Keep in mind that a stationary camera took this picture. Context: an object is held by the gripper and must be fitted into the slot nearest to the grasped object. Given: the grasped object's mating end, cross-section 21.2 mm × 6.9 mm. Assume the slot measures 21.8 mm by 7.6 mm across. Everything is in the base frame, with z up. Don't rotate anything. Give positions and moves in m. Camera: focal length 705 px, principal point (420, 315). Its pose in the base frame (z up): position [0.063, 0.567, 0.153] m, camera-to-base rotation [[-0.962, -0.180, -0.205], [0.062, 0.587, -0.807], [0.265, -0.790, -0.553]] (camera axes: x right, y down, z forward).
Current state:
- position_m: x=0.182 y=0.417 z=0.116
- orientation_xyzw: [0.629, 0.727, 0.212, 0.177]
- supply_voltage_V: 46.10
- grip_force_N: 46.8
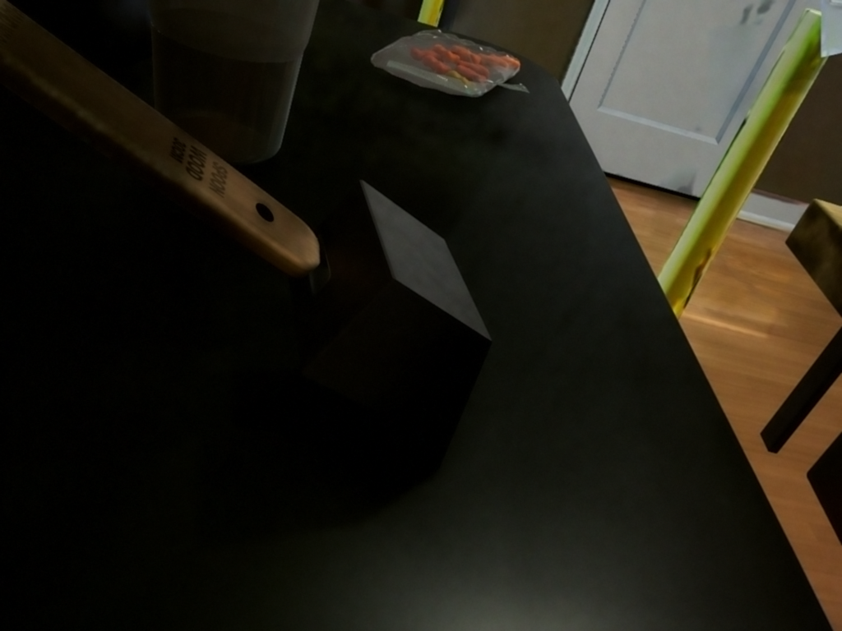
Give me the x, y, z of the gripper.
x=0.182 y=0.417 z=0.116

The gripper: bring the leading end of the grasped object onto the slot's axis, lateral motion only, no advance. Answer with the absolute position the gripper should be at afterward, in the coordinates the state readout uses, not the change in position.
x=0.182 y=0.417 z=0.116
